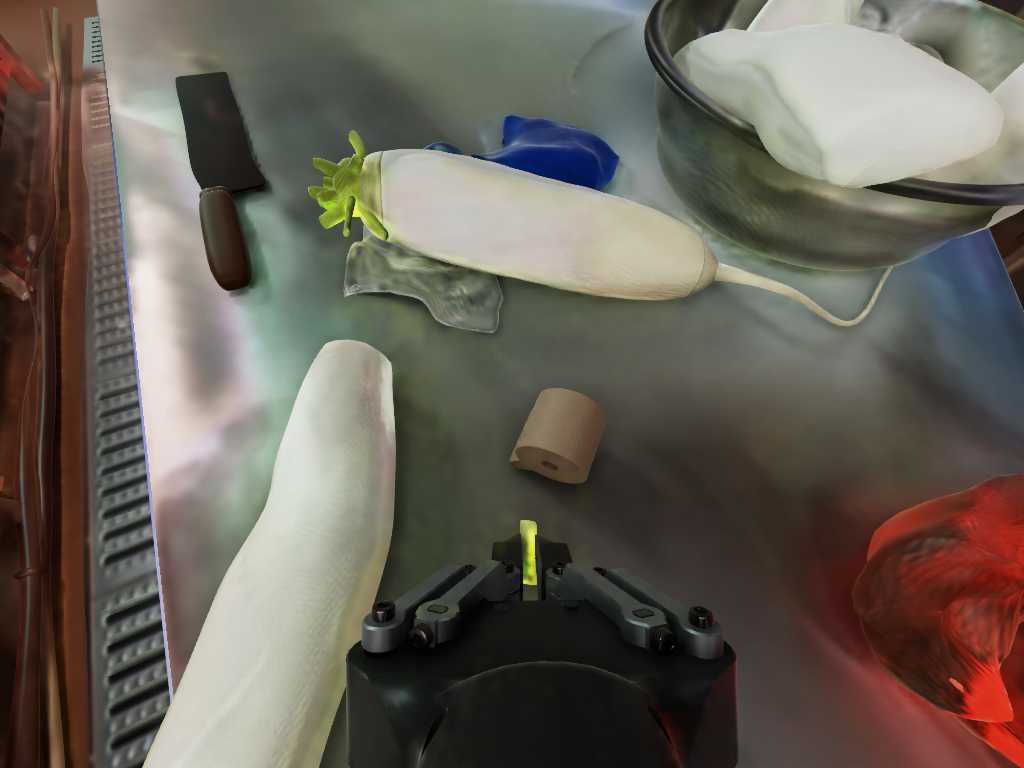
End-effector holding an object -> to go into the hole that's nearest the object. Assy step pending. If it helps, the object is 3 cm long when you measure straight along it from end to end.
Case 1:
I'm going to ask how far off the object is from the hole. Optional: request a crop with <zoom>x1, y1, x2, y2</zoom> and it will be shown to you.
<zoom>410, 390, 610, 590</zoom>
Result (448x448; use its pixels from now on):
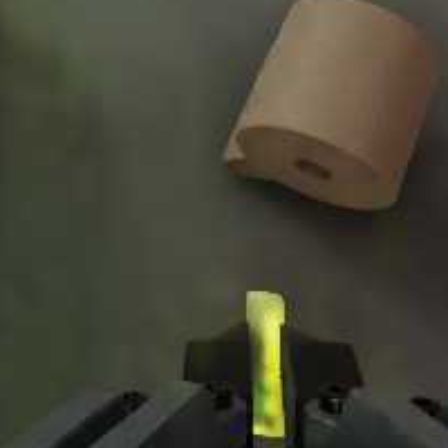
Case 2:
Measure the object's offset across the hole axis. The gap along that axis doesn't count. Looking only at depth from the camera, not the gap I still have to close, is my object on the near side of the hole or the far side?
It's on the near side.
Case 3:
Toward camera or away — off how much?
3.0 mm toward the camera.
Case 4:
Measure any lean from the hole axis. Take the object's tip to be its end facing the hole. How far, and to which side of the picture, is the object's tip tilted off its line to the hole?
22° to the left
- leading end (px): [263, 291]
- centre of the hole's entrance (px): [313, 169]
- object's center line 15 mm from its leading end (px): [264, 361]
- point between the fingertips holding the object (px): [263, 332]
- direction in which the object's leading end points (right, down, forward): [0.01, -0.87, 0.49]
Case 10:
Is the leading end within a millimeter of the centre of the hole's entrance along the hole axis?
no
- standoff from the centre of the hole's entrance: 32.2 mm
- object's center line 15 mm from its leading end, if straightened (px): [238, 355]
